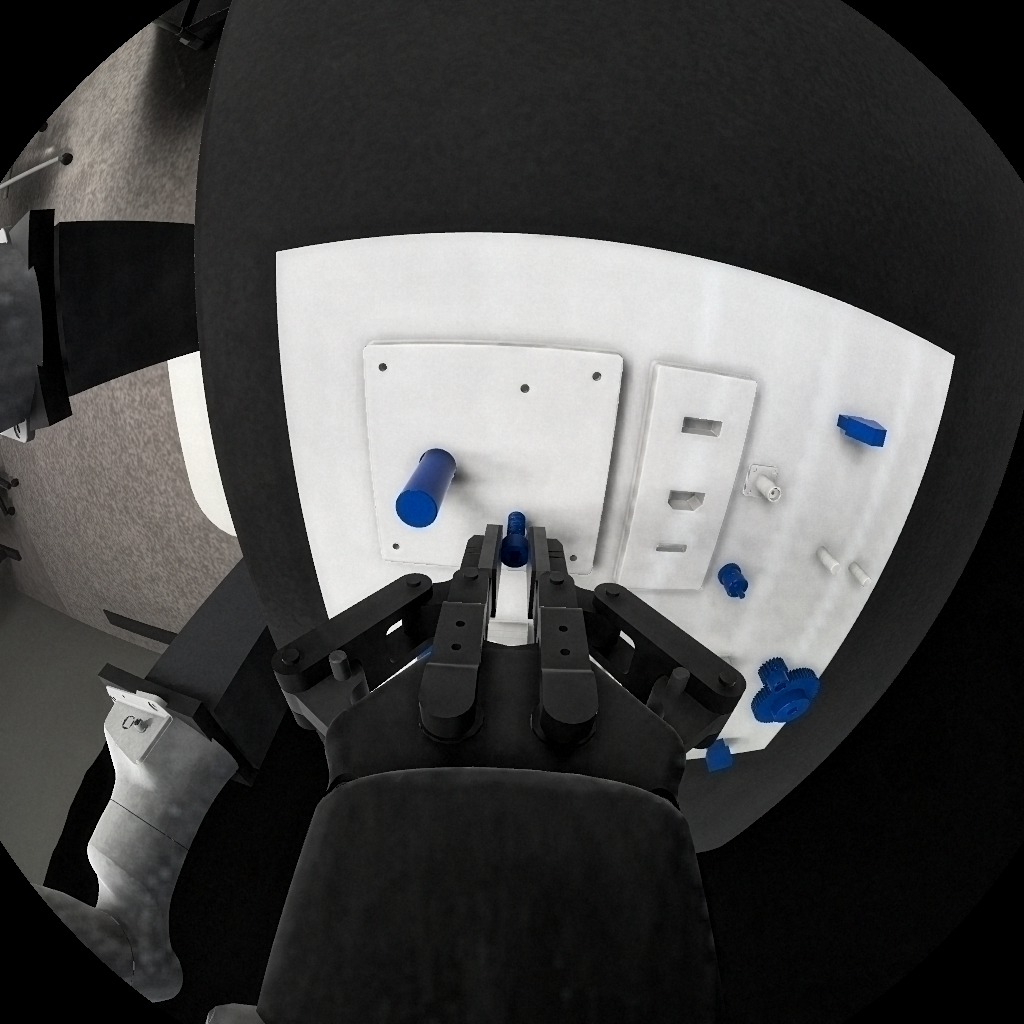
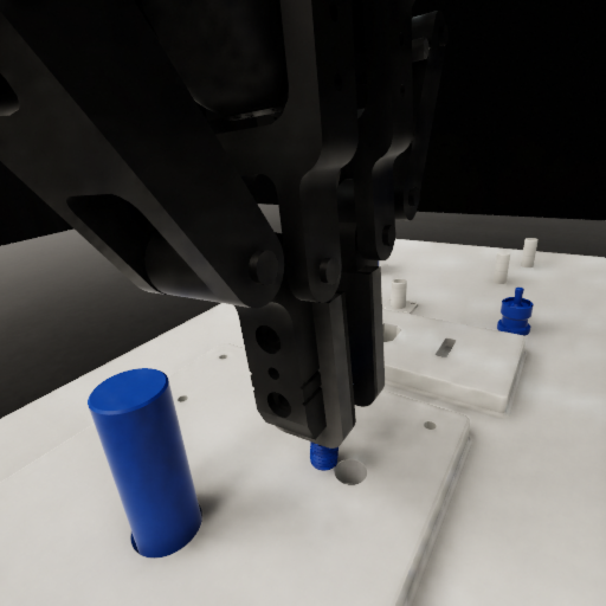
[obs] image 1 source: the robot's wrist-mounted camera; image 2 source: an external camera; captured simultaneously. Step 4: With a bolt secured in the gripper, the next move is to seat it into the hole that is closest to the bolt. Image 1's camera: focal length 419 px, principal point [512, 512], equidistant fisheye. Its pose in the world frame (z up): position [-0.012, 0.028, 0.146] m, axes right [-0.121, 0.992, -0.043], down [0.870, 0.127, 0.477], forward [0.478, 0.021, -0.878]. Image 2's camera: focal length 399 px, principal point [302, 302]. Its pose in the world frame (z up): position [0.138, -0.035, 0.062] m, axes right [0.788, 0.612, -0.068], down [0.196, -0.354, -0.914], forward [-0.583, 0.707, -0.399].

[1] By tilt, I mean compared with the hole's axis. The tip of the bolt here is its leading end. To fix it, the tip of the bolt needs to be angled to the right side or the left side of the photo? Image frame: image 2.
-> It needs to be angled to the right side.
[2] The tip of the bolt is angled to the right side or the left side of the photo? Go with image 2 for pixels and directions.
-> It is angled to the left side.
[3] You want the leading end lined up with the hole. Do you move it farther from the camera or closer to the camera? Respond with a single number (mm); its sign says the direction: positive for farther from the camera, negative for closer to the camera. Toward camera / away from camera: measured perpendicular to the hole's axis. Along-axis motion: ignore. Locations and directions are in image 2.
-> -3.9
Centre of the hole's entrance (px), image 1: [517, 532]
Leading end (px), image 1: [516, 518]
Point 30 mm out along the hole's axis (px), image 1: [514, 569]
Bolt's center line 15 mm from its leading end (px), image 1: [515, 537]
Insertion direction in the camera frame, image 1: [0.04, -0.48, 0.88]
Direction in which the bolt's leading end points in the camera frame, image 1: [0.05, -0.57, 0.82]
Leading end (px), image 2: [323, 459]
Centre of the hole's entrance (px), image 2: [350, 471]
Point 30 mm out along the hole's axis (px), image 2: [348, 381]
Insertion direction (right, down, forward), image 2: [0.07, 0.91, 0.40]
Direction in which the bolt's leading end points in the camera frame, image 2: [-0.02, 0.89, 0.45]
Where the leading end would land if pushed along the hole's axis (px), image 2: [323, 461]
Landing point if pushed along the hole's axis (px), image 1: [516, 517]
